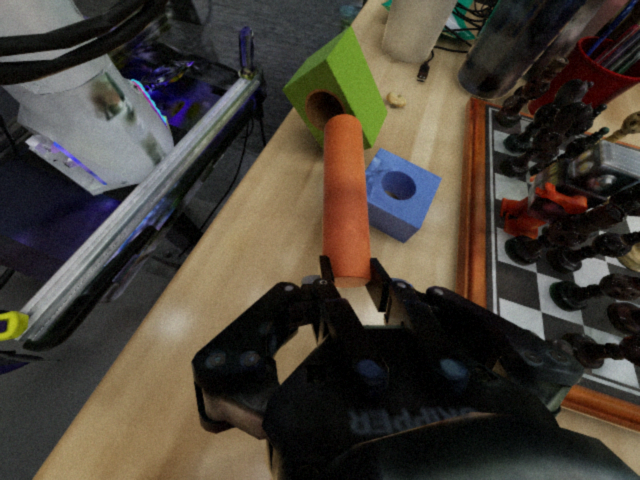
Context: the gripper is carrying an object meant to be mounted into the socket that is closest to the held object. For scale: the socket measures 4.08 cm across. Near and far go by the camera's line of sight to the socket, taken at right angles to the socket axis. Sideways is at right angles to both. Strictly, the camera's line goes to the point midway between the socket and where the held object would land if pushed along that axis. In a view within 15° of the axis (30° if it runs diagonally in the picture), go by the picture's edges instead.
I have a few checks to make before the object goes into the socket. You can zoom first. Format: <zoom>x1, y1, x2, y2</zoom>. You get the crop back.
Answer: <zoom>220, 60, 440, 280</zoom>
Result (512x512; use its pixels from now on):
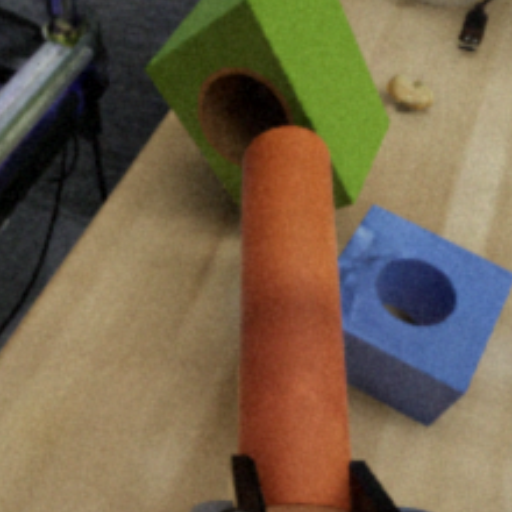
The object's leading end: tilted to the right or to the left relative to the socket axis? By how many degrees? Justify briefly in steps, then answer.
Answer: Leading end at (285, 164)
50 mm back along its center line: (288, 260)
If it were straight, that would be at (240, 247)
The difference has a component of 47.0 px to the right
At about 2.62 px/mm, that's 47.0 / 2.62 = 17.9 mm
Its back end leans asin(17.9 / 50) = 21° that way, so its leading end points to the left
Final answer: Left, 21°
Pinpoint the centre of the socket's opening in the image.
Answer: (244, 122)
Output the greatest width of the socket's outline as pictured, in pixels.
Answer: 99 px
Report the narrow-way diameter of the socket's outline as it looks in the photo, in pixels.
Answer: 77 px
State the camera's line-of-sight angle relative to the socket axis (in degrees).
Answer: 40°
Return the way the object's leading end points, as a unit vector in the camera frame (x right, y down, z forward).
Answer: [0.02, -0.92, 0.39]
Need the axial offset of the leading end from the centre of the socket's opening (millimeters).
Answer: 16.5 mm
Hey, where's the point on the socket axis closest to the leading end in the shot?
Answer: (230, 145)
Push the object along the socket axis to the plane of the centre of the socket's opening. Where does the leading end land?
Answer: (299, 140)
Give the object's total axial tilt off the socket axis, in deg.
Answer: 22°
